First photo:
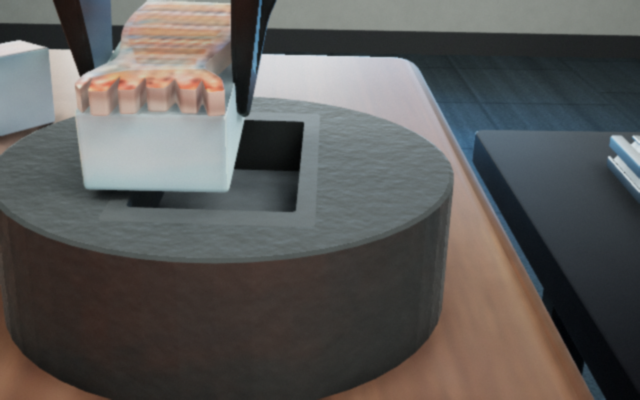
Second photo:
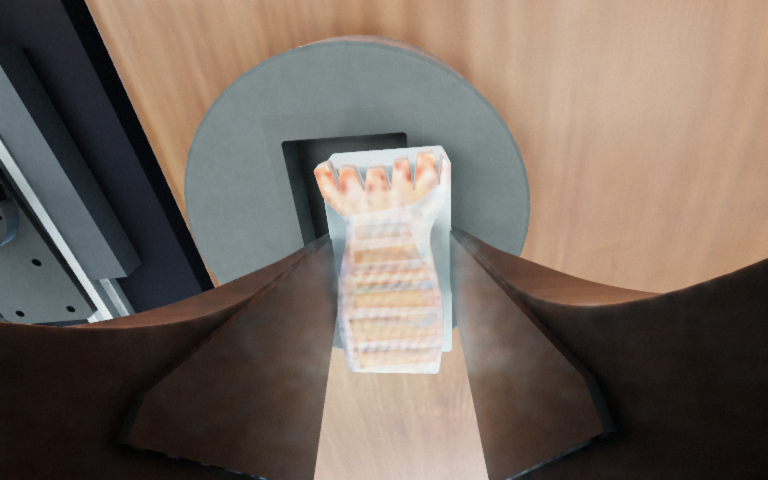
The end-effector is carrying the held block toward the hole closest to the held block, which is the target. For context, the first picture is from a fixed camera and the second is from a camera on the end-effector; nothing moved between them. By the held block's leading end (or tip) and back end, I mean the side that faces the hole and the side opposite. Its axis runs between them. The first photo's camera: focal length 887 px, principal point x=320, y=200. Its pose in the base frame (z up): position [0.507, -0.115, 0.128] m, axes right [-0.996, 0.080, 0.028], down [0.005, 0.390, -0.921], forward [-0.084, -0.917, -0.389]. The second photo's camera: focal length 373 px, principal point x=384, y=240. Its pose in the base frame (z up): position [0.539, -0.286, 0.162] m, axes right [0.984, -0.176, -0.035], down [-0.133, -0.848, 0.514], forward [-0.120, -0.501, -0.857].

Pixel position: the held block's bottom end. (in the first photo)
x=176, y=136
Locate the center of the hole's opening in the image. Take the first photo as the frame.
x=226, y=158
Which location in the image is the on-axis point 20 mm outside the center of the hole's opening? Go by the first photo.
x=225, y=90
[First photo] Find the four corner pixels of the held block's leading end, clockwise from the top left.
x=135, y=90, x=250, y=93, x=229, y=194, x=83, y=191
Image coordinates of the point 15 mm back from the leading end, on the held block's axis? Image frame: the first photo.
x=173, y=87
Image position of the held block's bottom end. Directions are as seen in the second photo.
x=393, y=241
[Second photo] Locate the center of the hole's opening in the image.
x=356, y=232
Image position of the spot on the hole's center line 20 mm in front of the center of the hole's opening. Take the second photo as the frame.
x=350, y=262
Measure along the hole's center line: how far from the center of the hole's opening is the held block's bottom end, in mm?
5.6 mm
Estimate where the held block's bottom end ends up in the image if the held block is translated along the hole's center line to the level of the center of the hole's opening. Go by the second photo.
x=393, y=233
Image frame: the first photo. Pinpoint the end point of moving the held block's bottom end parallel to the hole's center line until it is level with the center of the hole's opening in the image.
x=177, y=155
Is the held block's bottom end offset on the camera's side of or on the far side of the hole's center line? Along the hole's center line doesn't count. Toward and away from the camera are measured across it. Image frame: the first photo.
far side
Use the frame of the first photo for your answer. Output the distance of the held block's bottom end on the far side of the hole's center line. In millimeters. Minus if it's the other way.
3.5
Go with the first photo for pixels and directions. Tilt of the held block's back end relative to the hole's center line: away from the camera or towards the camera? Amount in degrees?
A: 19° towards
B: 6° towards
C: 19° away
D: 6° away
B
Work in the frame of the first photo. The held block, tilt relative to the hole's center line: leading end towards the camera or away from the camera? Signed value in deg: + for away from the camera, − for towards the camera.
6
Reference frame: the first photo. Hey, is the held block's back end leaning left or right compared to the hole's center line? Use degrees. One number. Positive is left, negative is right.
1
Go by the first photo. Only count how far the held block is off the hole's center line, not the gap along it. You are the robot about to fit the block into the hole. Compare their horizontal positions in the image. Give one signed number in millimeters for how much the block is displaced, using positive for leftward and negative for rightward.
+13.9 mm
